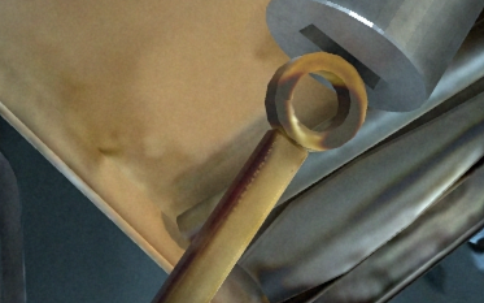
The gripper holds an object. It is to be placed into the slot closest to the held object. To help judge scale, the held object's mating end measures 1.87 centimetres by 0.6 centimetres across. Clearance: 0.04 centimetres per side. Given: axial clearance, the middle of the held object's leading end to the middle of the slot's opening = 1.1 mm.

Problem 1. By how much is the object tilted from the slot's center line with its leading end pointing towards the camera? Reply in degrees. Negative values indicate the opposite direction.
+4.6

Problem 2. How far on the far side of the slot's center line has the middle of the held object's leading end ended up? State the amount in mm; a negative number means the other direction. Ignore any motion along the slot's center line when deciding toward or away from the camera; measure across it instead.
+0.3

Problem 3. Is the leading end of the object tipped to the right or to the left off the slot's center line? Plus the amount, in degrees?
1.2° right

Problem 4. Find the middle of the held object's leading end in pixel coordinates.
(341, 63)

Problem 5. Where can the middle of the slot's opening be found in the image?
(343, 57)

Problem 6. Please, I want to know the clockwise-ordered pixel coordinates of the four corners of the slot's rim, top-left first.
(298, 31), (312, 23), (389, 84), (373, 89)

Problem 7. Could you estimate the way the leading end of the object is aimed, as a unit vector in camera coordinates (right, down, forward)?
[0.56, -0.81, 0.15]

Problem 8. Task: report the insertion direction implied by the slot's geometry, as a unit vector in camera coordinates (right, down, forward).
[0.54, -0.81, 0.23]

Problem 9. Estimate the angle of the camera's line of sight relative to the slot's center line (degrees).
66.5

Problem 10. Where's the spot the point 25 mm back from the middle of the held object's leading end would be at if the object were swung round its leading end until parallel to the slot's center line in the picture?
(275, 167)

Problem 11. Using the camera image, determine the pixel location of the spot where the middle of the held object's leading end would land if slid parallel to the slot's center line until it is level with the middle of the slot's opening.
(344, 59)
